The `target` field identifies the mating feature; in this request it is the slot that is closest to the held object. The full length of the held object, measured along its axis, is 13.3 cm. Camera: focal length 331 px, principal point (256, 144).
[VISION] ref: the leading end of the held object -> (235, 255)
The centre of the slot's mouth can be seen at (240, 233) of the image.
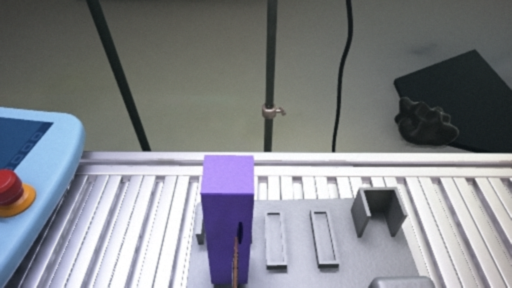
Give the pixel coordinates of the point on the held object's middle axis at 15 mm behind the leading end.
(235, 273)

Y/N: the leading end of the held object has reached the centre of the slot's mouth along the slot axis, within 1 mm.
No

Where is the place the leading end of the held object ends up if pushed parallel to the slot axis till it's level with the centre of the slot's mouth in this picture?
(236, 231)

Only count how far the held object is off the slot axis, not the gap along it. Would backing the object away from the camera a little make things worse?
No

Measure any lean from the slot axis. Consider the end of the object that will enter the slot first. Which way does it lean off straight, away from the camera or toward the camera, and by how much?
Away from the camera, 20.7°
